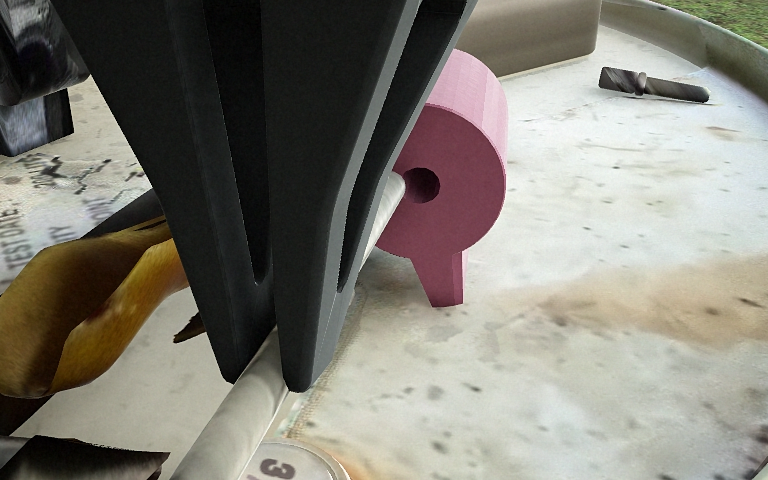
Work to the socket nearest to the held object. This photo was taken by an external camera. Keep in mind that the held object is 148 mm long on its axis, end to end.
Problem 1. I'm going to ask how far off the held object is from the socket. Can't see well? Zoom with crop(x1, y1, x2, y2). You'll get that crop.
crop(300, 110, 480, 290)
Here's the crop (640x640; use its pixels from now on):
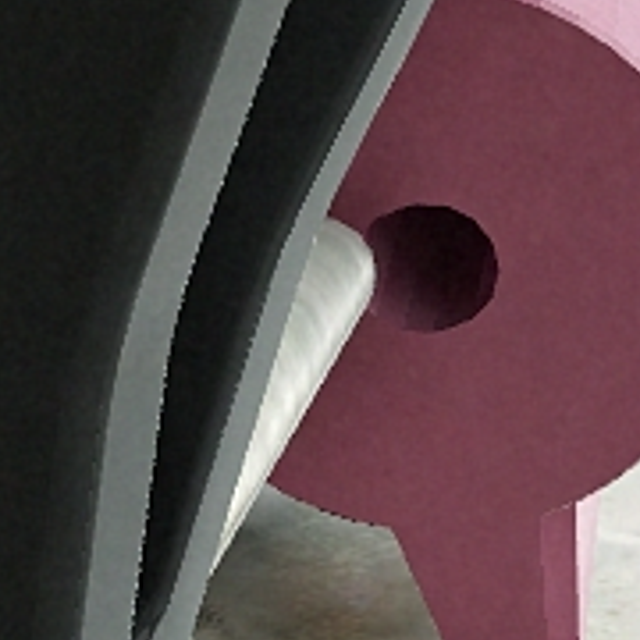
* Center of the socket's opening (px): (424, 269)
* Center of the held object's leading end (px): (325, 263)
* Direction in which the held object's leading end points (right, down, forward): [0.25, -0.40, 0.88]
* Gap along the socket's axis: 0.0006 m
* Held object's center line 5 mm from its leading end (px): (307, 289)

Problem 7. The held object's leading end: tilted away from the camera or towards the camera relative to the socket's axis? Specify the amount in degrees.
Away, 2°

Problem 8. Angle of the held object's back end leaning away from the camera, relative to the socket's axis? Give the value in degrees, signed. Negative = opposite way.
-2

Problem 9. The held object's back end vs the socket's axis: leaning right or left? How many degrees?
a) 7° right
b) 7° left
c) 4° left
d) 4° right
b
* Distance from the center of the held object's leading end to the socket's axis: 0.0066 m
